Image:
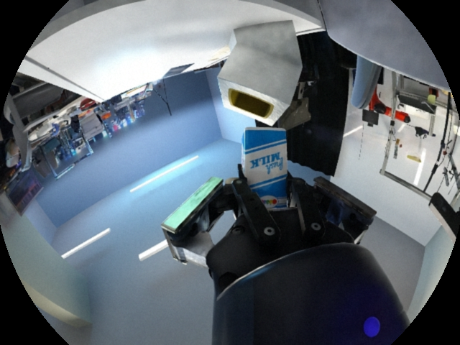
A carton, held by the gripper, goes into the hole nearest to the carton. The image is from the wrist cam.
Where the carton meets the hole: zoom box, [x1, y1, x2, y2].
[150, 40, 350, 240]
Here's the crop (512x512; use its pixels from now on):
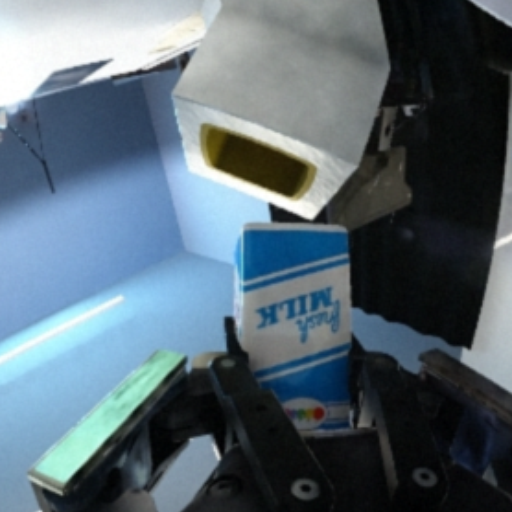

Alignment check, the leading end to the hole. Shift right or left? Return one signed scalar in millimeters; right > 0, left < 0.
-22.2

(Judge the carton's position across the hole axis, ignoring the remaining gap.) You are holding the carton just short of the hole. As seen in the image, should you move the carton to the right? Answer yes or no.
No

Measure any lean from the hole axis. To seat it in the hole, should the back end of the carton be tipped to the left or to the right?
left

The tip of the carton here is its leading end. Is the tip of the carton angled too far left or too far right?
Too far left

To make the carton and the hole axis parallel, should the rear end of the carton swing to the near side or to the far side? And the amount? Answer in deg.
3 deg to the far side

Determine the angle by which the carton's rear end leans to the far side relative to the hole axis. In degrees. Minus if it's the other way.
-3
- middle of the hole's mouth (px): (254, 165)
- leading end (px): (286, 236)
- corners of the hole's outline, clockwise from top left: (204, 124), (314, 166), (294, 200), (208, 166)
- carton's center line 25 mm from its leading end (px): (287, 298)
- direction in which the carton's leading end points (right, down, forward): [0.00, -1.00, 0.01]
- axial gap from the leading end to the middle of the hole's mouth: 22.8 mm
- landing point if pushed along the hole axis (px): (305, 186)
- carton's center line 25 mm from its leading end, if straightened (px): (262, 294)
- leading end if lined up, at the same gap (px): (233, 214)
